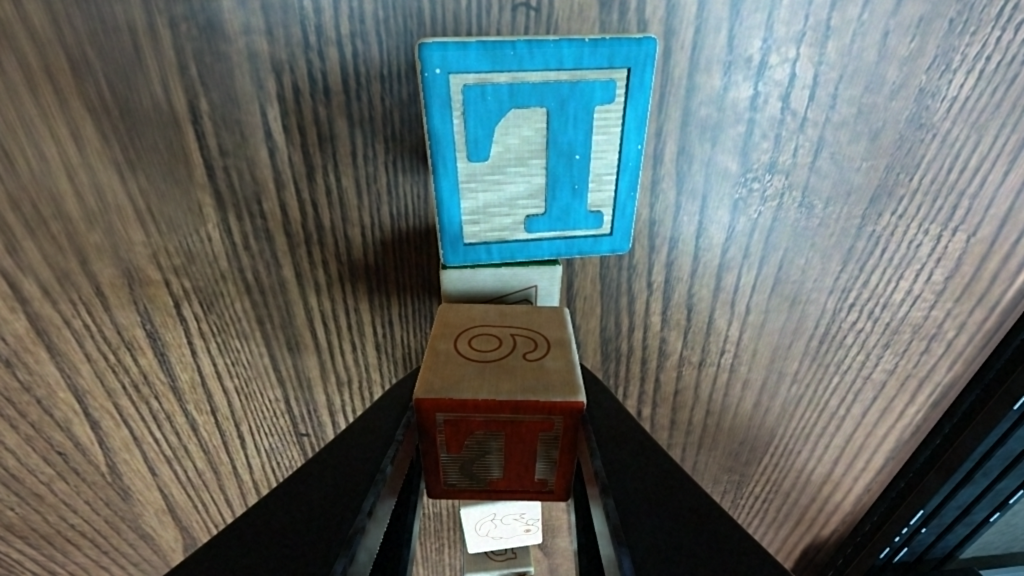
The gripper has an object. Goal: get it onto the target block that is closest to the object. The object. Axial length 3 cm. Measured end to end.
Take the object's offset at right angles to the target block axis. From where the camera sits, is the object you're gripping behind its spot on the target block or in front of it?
Behind
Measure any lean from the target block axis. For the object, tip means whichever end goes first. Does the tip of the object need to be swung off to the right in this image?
No.
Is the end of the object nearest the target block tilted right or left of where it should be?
right
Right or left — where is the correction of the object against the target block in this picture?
Right
